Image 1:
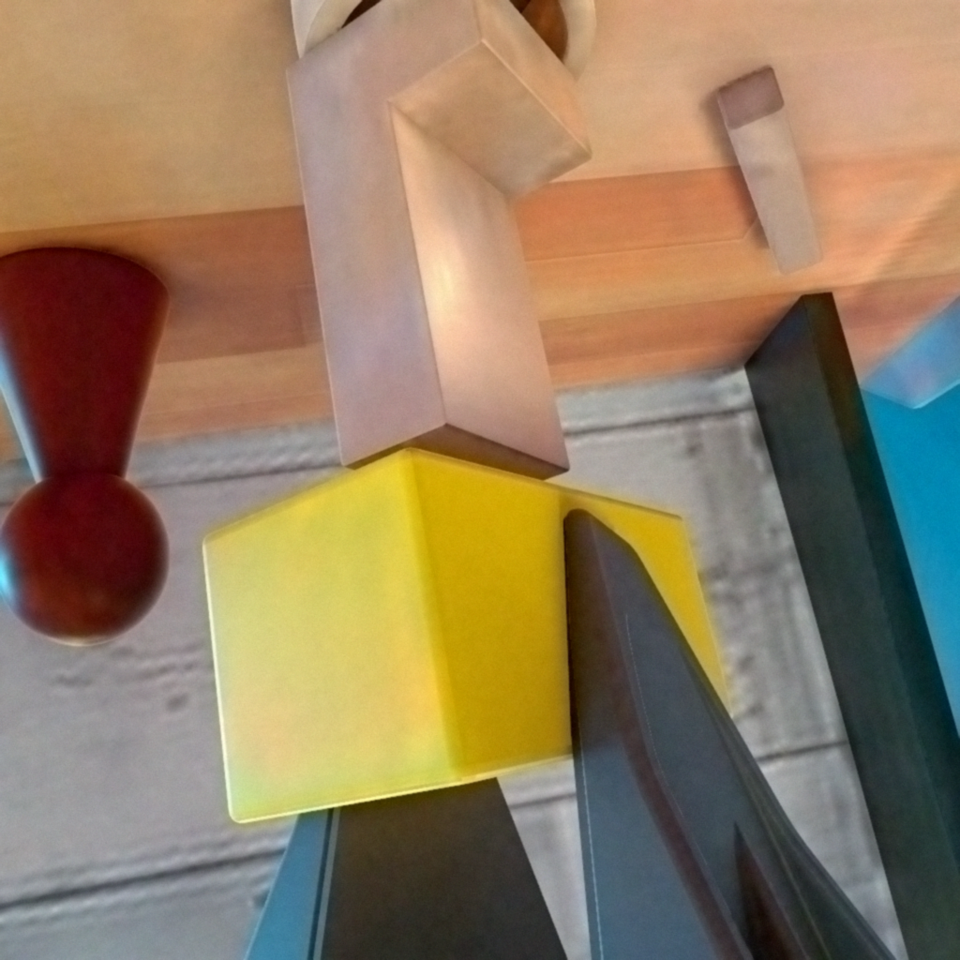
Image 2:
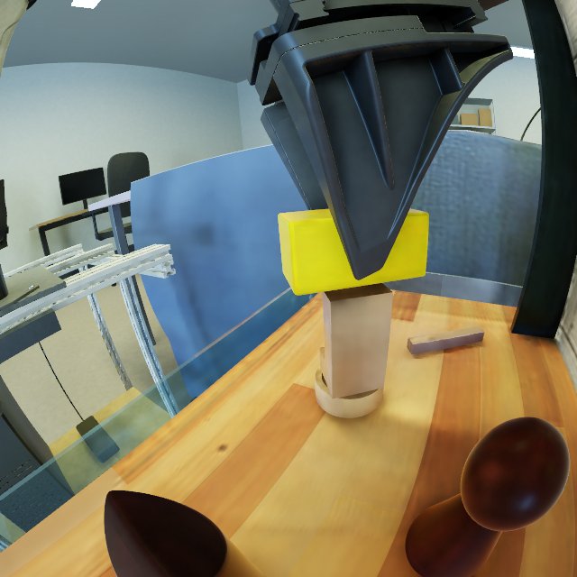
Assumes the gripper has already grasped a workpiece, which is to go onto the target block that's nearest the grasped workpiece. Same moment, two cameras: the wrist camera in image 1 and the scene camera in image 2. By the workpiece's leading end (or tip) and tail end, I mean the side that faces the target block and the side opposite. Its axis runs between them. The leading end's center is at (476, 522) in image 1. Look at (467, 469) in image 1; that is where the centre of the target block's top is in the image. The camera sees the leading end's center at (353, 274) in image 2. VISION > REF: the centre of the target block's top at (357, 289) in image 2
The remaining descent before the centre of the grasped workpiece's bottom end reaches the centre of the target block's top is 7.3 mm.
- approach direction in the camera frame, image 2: [0.09, 0.92, 0.38]
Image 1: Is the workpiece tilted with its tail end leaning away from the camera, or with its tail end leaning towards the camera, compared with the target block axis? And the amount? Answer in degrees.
1 degree away
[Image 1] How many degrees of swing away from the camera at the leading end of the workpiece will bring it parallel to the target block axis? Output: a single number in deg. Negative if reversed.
1
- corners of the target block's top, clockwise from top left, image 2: (321, 288), (379, 279), (393, 291), (330, 301)
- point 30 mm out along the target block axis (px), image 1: (513, 715)
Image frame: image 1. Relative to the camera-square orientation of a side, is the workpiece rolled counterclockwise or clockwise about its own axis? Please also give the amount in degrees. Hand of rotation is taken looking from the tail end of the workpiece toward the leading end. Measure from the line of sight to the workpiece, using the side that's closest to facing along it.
33 degrees counterclockwise
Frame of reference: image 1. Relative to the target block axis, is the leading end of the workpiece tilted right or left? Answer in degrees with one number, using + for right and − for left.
0
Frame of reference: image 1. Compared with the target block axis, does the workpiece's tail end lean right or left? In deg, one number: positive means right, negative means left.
0
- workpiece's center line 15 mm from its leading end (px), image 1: (500, 646)
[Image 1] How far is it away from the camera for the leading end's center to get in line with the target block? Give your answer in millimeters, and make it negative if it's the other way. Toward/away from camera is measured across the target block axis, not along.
1.5
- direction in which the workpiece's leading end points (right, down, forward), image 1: [-0.18, -0.94, 0.29]
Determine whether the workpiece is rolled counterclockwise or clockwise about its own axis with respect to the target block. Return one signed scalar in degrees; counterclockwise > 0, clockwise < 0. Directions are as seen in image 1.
2
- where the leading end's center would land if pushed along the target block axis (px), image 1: (466, 466)
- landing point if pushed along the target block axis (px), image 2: (353, 289)
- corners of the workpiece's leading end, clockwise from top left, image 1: (194, 535), (409, 440), (685, 513), (513, 568)
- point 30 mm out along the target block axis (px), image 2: (356, 224)
